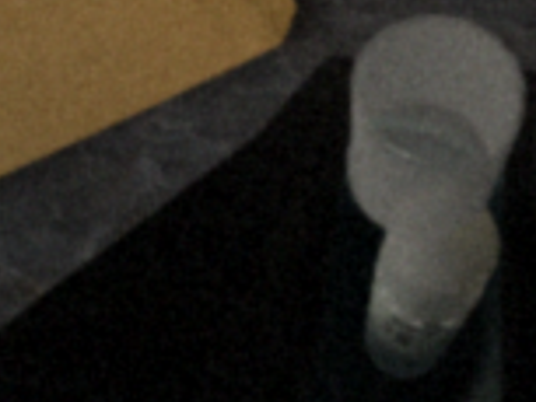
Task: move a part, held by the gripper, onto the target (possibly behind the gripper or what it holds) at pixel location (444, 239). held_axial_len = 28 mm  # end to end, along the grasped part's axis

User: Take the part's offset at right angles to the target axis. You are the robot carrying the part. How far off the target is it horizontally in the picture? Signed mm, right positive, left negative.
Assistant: -8 mm
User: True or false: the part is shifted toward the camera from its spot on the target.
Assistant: False
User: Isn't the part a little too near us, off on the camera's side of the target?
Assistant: No
